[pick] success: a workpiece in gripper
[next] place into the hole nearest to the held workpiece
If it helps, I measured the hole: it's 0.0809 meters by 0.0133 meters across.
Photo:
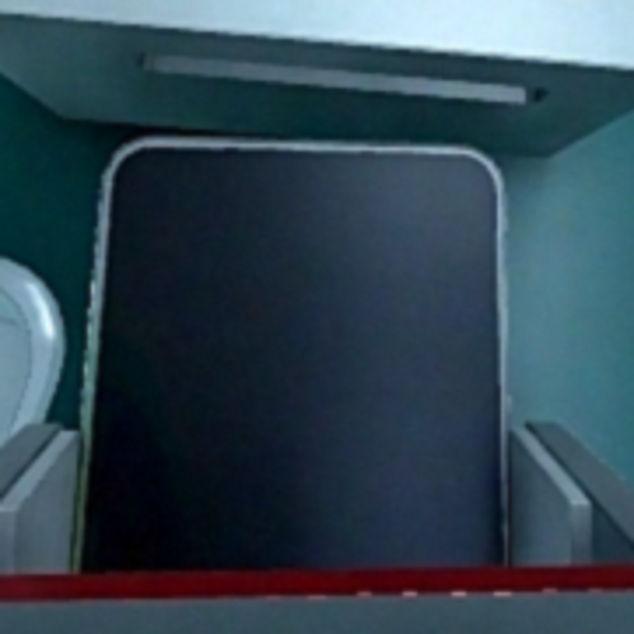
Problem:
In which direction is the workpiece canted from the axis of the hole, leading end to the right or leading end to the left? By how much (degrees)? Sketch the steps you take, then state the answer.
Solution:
Leading end at (308, 141)
50 mm back along its center line: (299, 410)
If it were straight, that would be at (283, 411)
The difference has a component of 16.1 px to the right
At about 5.45 px/mm, that's 16.1 / 5.45 = 3.0 mm
Its tail end leans asin(3.0 / 50) = 3° that way, so its leading end points to the left
Answer: 3° left

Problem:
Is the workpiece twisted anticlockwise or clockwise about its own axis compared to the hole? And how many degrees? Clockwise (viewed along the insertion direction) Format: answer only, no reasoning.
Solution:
1° clockwise

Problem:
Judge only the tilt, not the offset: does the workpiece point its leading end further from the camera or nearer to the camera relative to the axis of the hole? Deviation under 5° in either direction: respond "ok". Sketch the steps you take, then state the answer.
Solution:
If it were straight, the workpiece would be seen about 80° from end-on
It's seen about 83° from end-on
Its tail end leans 83 - 80 = 3° further from the camera, so its leading end points nearer to the camera
Answer: ok

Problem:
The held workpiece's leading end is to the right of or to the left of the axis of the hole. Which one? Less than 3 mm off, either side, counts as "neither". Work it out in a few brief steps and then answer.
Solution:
Leading end at (308, 141), hole at (342, 79)
Gap along the axis ≈ 11.8 mm
Pushed straight in, it lands at (313, 83)
Its miss has a component of 28.0 px to the left
Scale that way ≈ 5.02 px/mm
Offset = 28.0 / 5.02 = 5.6 mm
Answer: Left

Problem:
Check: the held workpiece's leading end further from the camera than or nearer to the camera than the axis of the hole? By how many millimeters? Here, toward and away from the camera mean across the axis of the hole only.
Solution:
Unclear from this view: somewhere between 3.0 mm further and 15.0 mm further. I'd look again from closer, or from another side.

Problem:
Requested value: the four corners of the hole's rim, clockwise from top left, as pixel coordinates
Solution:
(128, 52), (553, 90), (536, 104), (140, 69)

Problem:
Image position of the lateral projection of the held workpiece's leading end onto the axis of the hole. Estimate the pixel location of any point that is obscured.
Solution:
(337, 138)
